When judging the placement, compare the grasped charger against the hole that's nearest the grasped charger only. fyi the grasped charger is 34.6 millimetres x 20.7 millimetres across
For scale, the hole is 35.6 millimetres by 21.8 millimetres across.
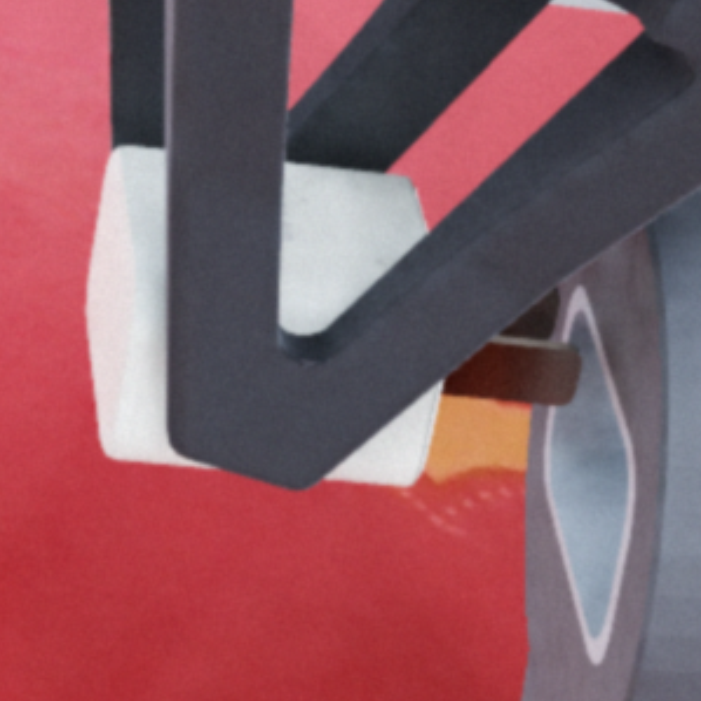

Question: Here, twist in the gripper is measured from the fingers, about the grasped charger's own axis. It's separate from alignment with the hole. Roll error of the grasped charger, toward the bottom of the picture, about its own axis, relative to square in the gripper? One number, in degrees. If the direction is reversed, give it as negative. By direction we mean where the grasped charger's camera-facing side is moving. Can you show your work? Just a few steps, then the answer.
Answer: Across its leading end, its midline runs from (559, 371) to (572, 316)
Square in the fingers, that would run from (560, 371) to (572, 316)
So it's rolled about 1° toward the bottom of the picture
So: 1

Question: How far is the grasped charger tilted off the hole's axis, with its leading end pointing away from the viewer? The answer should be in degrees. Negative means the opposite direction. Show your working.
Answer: Leading end at (566, 344)
30 mm back along its center line: (270, 314)
If it were straight, that would be at (267, 325)
The difference has a component of 1.6 px toward the viewer
At about 1.31 px/mm, that's 1.6 / 1.31 = 1.2 mm
Its rear end leans asin(1.2 / 30) = 2° that way, so its leading end points away from the viewer
So: 2

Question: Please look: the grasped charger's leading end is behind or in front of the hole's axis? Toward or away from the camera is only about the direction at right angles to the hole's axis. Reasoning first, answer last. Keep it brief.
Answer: Leading end at (566, 344), hole at (587, 471)
Gap along the axis ≈ 3.3 mm
Pushed straight in, it lands at (598, 346)
Its miss has a component of 3.8 px toward the viewer
Scale that way ≈ 2.17 px/mm
Offset = 3.8 / 2.17 = 1.8 mm
So: in front

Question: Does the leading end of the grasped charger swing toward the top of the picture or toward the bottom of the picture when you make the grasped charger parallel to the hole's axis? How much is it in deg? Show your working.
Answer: Leading end at (566, 344)
30 mm back along its center line: (270, 314)
If it were straight, that would be at (267, 325)
The difference has a component of 11.2 px toward the top of the picture
At about 10.2 px/mm, that's 11.2 / 10.2 = 1.1 mm
Its rear end leans asin(1.1 / 30) = 2° that way, so its leading end points toward the bottom of the picture
So: 2° up

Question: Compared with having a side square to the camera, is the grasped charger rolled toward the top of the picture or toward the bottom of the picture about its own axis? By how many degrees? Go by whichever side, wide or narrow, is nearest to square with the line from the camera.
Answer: 28° down

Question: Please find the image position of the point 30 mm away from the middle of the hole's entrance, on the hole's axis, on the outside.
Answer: (290, 453)

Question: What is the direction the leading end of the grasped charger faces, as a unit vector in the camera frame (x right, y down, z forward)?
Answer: [0.98, 0.10, 0.17]

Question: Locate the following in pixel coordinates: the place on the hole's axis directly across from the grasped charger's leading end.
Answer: (555, 469)
